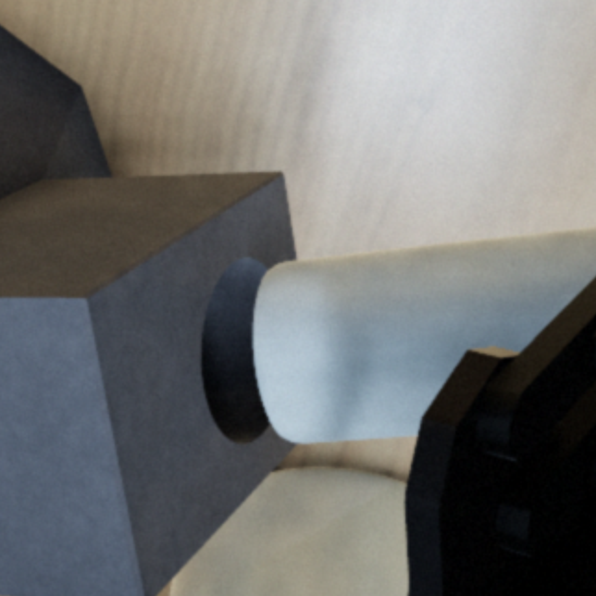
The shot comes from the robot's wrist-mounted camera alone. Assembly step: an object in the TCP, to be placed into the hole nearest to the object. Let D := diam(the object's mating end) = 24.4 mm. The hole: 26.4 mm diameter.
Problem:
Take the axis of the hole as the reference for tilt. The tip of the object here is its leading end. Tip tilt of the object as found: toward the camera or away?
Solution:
As found, the tip is tilted 7° toward the camera.
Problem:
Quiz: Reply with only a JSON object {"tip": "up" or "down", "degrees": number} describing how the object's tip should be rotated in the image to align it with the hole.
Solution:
{"tip": "up", "degrees": 6}
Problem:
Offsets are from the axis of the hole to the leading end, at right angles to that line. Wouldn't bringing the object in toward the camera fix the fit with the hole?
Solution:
No
